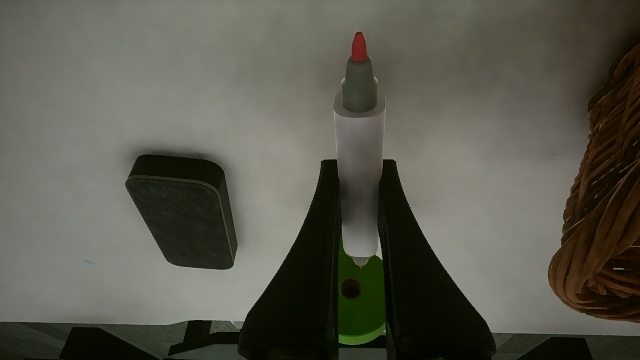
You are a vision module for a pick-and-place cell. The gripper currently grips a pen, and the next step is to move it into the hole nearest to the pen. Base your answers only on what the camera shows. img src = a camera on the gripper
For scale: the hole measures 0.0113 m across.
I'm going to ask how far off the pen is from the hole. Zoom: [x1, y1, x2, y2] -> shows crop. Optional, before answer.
[310, 230, 410, 330]
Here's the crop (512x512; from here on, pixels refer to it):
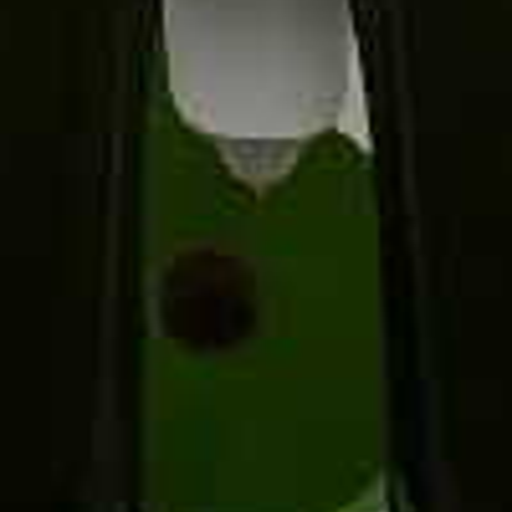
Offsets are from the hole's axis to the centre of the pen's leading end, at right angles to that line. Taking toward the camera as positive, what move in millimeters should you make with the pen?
2 mm
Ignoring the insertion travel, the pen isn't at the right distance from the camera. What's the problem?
It's too far from the camera.
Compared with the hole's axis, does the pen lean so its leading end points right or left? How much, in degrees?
0 degrees
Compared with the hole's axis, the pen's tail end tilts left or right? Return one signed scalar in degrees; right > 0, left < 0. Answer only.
0
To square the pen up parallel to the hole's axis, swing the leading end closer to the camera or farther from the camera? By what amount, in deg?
Farther, 6 degrees
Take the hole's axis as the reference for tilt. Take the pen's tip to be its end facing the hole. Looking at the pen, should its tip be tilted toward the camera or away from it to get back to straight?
away
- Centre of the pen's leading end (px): (260, 194)
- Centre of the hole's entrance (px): (208, 299)
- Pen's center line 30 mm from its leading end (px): (258, 20)
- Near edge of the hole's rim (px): (209, 350)
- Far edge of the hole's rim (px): (207, 250)
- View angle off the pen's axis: 30 degrees
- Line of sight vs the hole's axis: 21 degrees
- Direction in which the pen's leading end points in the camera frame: [0.08, 0.69, 0.72]
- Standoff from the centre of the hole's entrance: 22 mm
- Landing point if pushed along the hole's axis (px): (259, 278)
